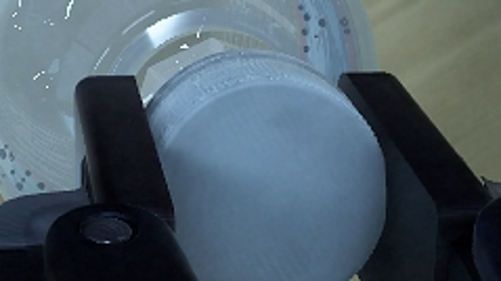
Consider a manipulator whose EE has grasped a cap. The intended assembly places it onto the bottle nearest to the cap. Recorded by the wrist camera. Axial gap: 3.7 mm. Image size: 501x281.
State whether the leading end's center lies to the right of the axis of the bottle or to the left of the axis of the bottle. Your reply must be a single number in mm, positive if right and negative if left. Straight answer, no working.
1.5
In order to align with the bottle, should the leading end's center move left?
yes
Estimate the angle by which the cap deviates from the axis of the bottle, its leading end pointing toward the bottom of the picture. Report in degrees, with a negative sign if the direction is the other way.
-4
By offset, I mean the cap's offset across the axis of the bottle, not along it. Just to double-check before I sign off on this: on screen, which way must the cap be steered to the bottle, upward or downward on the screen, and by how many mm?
Upward, 2.5 mm
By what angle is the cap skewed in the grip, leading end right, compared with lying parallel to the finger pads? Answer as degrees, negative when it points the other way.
0
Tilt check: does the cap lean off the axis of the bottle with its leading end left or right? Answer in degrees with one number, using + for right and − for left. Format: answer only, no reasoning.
0
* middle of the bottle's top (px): [228, 140]
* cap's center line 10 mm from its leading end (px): [265, 191]
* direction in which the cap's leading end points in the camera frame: [-0.01, -0.07, 1.00]
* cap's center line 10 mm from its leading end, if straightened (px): [264, 184]
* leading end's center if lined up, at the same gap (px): [234, 145]
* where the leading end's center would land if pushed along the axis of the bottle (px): [241, 160]
